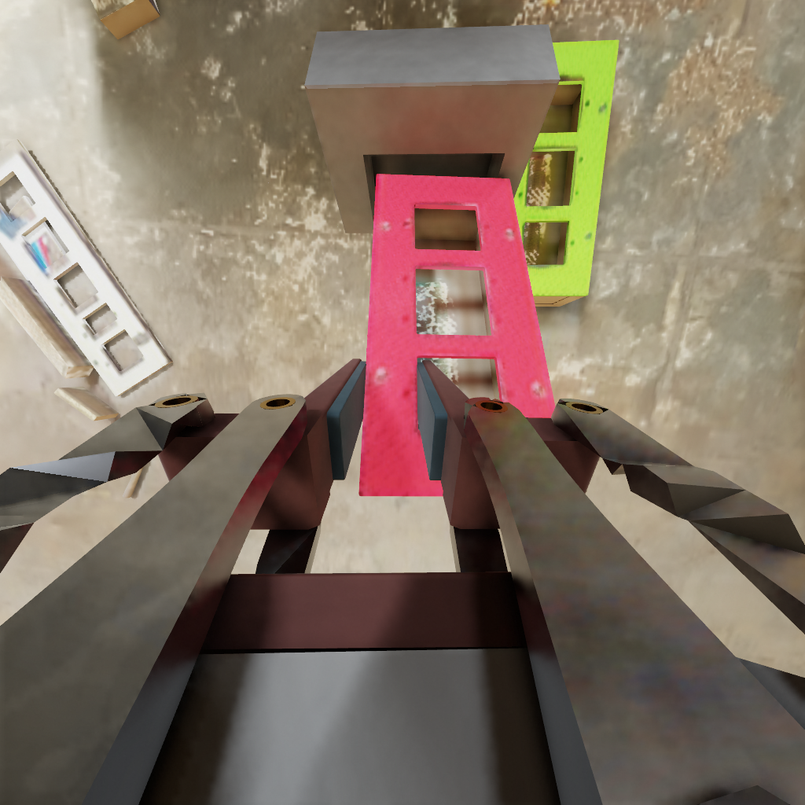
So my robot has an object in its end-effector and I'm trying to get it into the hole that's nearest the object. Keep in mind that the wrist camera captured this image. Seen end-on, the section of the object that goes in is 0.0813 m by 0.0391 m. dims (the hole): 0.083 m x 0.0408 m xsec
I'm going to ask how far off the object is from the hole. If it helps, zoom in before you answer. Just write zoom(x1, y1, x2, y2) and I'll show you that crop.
zoom(270, 90, 650, 470)
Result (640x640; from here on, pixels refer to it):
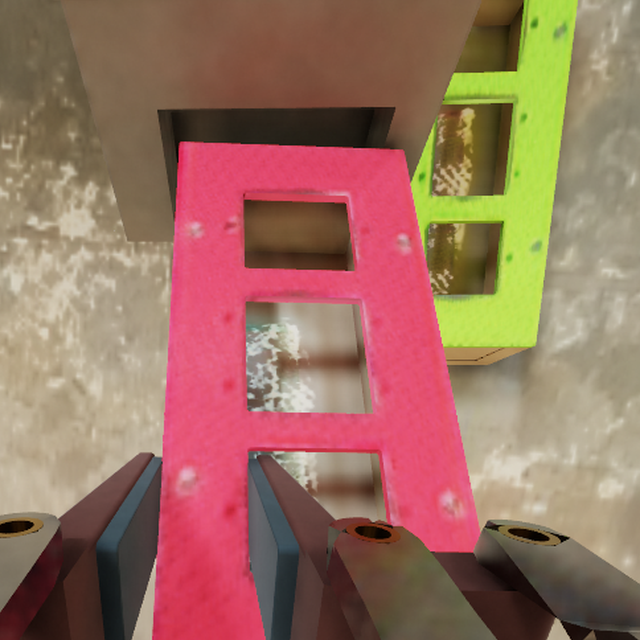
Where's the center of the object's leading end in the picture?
(283, 203)
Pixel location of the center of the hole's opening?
(270, 173)
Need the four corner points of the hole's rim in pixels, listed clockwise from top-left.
(157, 109), (396, 106), (360, 224), (174, 224)
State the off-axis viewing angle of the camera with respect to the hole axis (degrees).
33.6°
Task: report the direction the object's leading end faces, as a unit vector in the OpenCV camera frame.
[0.00, -0.95, 0.30]
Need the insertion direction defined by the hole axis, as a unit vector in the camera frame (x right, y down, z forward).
[0.04, -0.97, 0.26]
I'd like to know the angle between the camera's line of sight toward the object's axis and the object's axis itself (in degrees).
34.0°
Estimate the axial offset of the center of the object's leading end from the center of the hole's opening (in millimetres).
7.5 mm
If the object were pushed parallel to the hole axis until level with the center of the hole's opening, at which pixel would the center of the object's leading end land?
(283, 189)
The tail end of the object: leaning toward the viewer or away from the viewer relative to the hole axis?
toward
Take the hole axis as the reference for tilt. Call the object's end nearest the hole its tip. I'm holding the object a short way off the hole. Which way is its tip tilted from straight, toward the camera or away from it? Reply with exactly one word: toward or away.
away
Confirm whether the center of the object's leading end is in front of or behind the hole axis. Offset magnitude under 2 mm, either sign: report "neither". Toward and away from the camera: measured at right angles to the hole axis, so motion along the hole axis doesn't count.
behind
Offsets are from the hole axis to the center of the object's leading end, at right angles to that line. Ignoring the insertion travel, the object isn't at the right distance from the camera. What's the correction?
Bring it closer to the camera.
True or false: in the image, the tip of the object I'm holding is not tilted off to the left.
False
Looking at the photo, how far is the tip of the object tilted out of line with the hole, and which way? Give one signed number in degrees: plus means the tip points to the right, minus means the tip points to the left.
-2.4°
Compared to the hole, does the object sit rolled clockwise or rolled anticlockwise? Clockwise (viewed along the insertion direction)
clockwise
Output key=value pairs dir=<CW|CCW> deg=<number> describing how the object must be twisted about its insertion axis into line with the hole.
dir=CCW deg=3.2
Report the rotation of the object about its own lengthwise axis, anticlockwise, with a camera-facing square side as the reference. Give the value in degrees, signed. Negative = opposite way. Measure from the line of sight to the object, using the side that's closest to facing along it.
-13.2
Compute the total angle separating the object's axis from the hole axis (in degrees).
3.4°
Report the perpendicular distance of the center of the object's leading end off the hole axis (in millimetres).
8.5 mm
